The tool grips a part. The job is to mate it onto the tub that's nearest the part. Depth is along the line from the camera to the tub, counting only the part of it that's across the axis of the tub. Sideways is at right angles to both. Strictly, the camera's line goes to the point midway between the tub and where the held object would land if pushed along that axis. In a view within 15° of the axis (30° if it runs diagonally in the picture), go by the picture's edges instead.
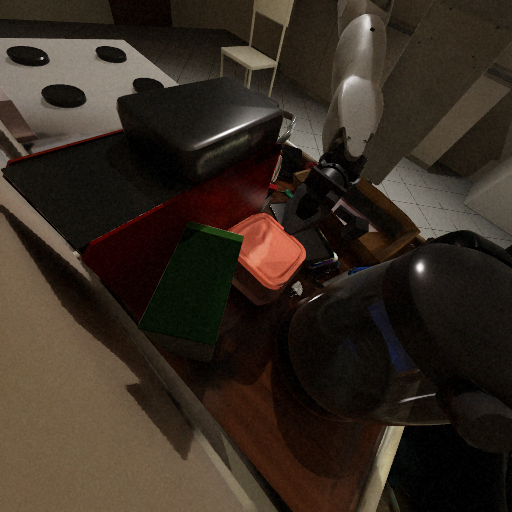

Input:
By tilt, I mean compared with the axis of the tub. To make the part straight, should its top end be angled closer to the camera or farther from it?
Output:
It should be angled closer to the camera.

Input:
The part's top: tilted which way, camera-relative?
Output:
Away from the camera.

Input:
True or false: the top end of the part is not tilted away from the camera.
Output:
False

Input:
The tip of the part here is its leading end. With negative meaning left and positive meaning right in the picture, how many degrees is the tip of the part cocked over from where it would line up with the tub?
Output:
-10°

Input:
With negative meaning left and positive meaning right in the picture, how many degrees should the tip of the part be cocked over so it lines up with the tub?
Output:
10°

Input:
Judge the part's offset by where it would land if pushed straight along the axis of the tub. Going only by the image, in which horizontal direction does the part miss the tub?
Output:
Leftward

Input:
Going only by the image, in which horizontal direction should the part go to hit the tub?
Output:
Rightward

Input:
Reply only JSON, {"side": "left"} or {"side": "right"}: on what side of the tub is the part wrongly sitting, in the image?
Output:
{"side": "left"}

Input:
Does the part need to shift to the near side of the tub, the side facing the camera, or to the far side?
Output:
near

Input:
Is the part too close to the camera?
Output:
No.
